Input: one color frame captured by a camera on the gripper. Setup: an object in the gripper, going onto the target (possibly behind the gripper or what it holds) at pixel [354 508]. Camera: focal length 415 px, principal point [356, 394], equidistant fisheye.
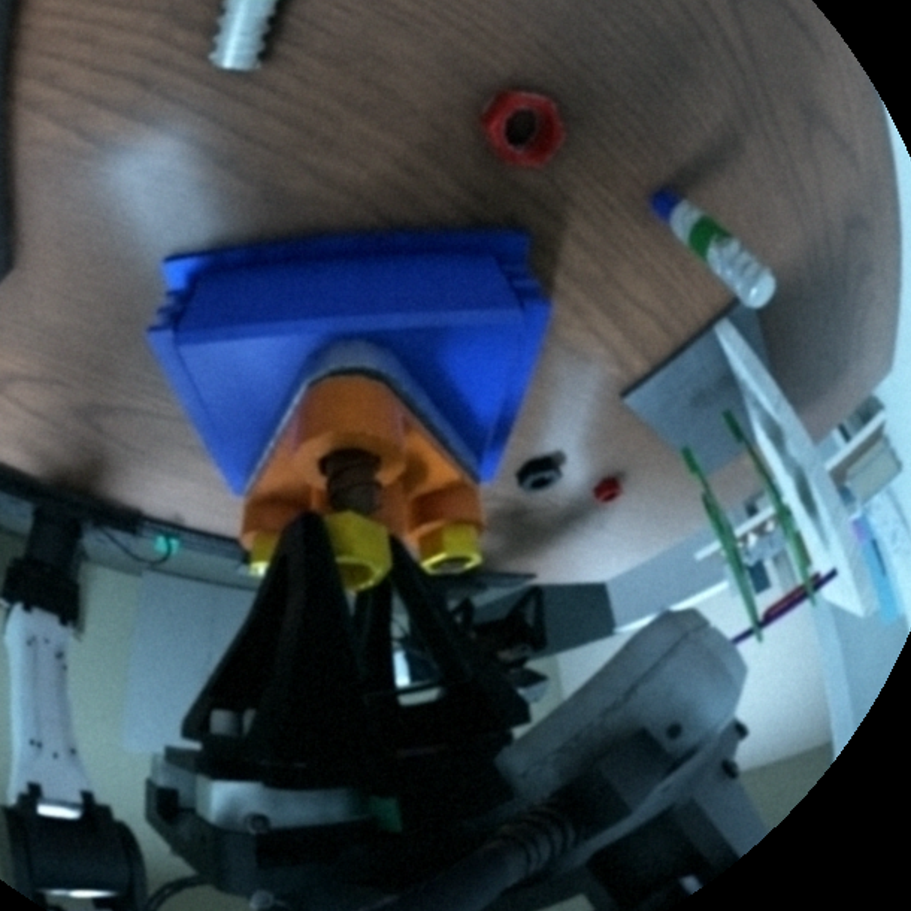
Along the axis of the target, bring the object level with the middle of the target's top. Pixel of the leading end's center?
[338, 516]
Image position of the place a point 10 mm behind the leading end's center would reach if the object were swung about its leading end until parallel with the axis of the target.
[339, 562]
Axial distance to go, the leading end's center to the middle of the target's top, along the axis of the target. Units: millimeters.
7.6 mm
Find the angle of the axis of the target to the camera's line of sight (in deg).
63.7 degrees
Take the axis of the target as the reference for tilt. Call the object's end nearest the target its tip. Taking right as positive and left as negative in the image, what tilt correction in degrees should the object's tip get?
2.6°
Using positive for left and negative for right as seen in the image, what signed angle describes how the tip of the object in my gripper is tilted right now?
2.6°
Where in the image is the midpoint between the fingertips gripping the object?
[344, 532]
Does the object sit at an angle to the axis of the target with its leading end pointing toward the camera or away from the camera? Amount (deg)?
Away, 6.3 degrees
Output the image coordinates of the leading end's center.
[338, 535]
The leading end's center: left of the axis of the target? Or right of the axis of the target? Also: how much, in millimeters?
Left, 5.6 mm
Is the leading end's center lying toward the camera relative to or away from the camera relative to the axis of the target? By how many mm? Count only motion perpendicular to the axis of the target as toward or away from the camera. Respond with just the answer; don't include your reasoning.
Away, 6.1 mm
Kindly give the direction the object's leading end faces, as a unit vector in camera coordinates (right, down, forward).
[-0.08, -0.66, 0.74]
